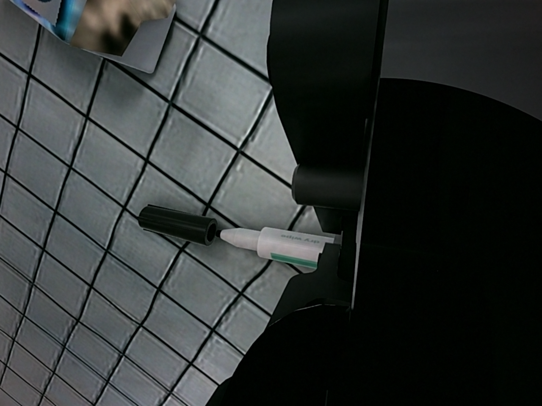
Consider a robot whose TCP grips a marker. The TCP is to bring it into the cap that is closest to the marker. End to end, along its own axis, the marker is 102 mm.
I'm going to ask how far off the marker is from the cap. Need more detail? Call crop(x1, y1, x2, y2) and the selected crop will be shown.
crop(180, 180, 280, 280)
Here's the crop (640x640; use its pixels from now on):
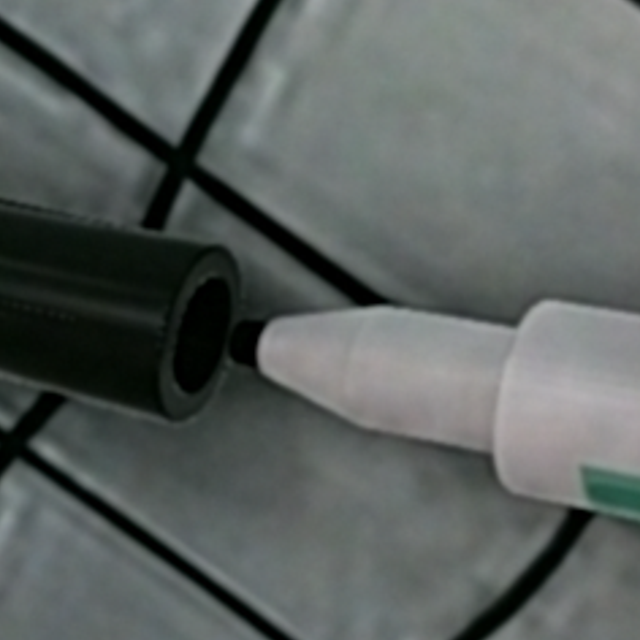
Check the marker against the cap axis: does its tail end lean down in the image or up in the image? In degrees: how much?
2° up
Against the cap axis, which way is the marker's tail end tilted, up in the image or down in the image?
up
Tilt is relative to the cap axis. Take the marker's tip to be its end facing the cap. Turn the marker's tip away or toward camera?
toward
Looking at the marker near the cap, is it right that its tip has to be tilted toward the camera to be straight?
Yes
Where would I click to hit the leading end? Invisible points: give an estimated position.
(241, 340)
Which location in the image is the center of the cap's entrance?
(203, 334)
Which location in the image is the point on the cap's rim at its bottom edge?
(187, 393)
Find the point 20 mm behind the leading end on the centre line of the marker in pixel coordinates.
(450, 380)
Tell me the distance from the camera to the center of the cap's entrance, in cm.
14.5 cm
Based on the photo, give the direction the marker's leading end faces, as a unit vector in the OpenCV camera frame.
[-0.93, -0.12, 0.36]
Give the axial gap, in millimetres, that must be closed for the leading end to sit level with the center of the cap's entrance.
3.6 mm
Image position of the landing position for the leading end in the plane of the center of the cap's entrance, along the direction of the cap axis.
(203, 332)
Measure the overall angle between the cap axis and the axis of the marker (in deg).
10
